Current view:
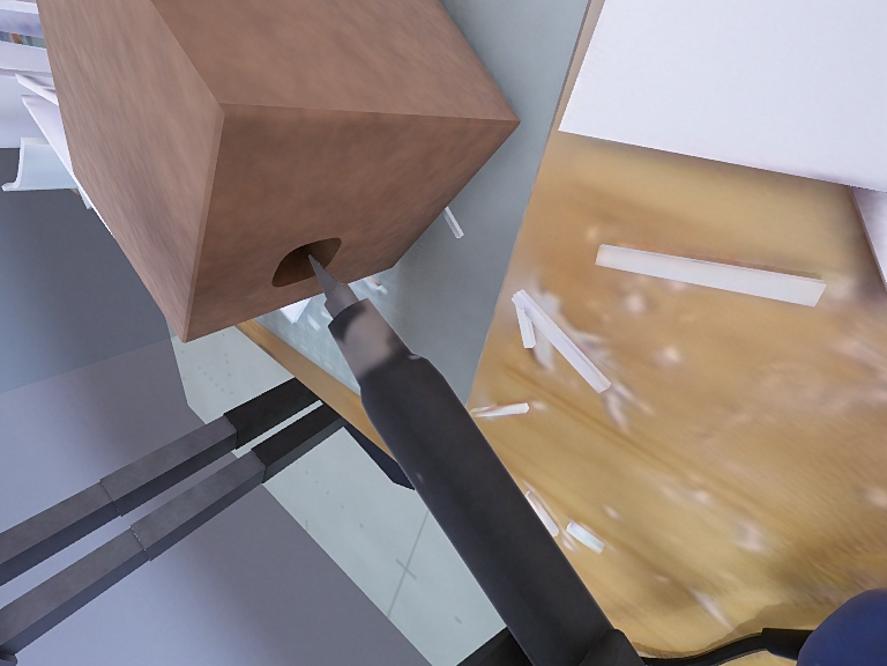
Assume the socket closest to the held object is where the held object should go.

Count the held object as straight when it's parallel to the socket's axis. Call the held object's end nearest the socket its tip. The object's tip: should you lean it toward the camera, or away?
away
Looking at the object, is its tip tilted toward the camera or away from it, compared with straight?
toward
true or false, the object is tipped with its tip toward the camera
true
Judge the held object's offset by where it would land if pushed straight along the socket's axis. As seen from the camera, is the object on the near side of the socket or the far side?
near
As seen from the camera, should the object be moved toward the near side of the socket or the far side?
far
